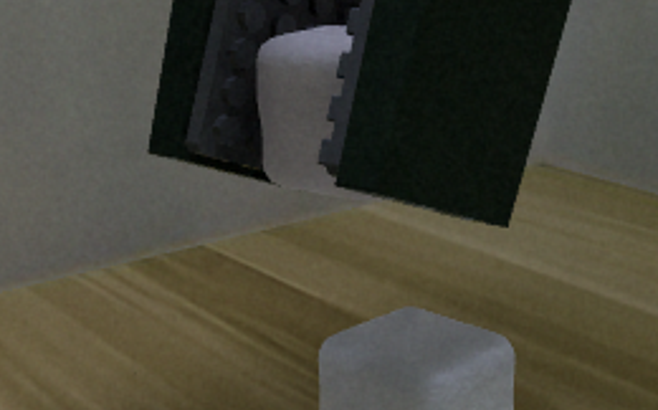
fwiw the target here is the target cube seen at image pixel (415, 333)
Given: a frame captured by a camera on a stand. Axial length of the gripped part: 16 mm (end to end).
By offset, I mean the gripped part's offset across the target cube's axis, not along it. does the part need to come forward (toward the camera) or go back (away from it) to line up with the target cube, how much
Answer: forward, 2.6 mm

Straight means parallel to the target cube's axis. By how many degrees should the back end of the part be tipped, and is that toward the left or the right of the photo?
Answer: 1.6°, toward the right.

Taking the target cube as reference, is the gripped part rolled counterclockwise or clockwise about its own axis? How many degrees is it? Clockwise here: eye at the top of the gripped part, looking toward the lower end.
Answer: counterclockwise, 7.1 degrees

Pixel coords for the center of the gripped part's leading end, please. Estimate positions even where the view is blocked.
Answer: (350, 184)

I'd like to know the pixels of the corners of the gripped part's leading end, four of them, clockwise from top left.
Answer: (258, 189), (330, 162), (446, 180), (374, 210)

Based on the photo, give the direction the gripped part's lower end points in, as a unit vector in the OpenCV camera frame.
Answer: [0.09, 0.96, 0.27]

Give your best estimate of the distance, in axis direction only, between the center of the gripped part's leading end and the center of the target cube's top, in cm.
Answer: 1.59 cm

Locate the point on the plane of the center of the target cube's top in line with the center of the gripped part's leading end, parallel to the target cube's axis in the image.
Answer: (354, 324)

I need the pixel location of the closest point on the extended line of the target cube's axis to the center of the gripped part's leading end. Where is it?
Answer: (413, 190)
